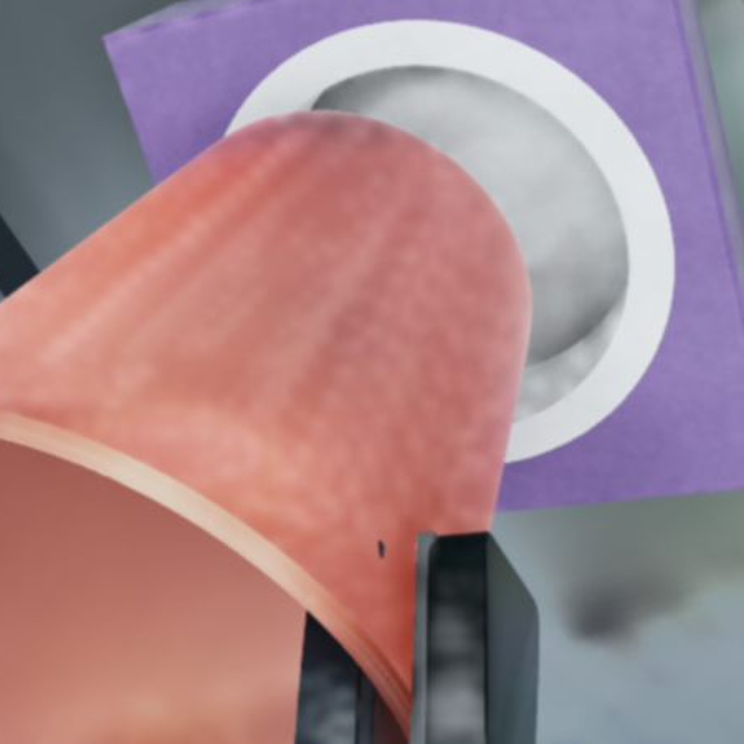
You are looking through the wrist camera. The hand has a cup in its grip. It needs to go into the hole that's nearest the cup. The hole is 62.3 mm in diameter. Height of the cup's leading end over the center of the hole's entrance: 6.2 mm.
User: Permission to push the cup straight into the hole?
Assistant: No. Tilt the cup's back end 4 degrees right and 10 degrees up in the image, pivoting on its leading end. Move the cup 10.2 mm right. Then slide it straight in.
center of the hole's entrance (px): (429, 258)
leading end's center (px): (355, 269)
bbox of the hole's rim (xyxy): [244, 65, 628, 430]
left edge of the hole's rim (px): (244, 239)
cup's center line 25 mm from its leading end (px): (292, 368)
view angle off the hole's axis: 27 degrees
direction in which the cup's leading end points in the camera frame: [0.30, -0.51, 0.80]
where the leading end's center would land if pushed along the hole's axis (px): (367, 253)
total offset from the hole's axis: 10.2 mm
